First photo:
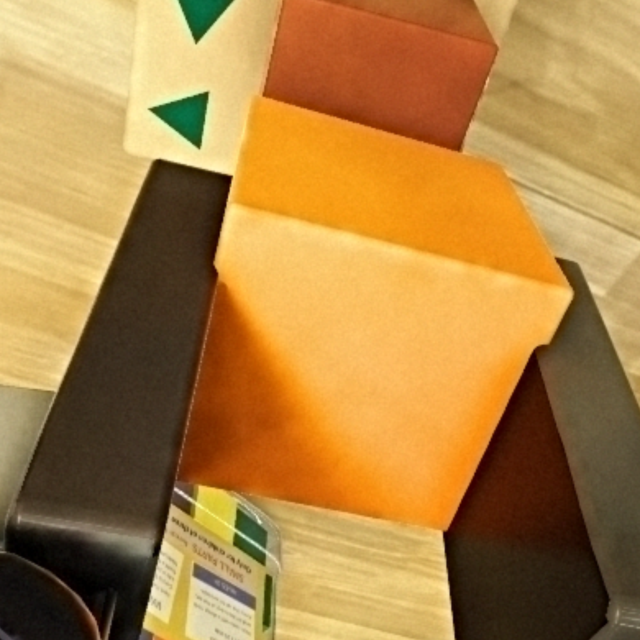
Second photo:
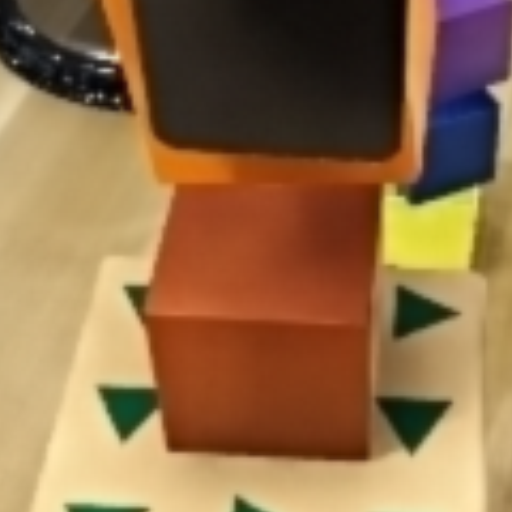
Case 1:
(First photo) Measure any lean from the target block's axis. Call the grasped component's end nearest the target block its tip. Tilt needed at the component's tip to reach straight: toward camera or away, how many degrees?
Toward, 5.9°
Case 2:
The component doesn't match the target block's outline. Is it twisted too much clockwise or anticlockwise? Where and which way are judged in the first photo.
clockwise
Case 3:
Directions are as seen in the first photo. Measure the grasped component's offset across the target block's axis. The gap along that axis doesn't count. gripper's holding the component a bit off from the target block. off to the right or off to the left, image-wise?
to the left
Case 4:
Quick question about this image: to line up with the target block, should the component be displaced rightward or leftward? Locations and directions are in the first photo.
It should be displaced rightward.
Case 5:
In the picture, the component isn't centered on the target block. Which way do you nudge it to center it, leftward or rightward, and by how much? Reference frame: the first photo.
Rightward, 3.6 mm
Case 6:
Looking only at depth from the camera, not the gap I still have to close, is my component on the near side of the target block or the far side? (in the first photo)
It's on the far side.
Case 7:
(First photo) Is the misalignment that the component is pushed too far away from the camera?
Yes
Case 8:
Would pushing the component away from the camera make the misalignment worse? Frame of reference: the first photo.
Yes
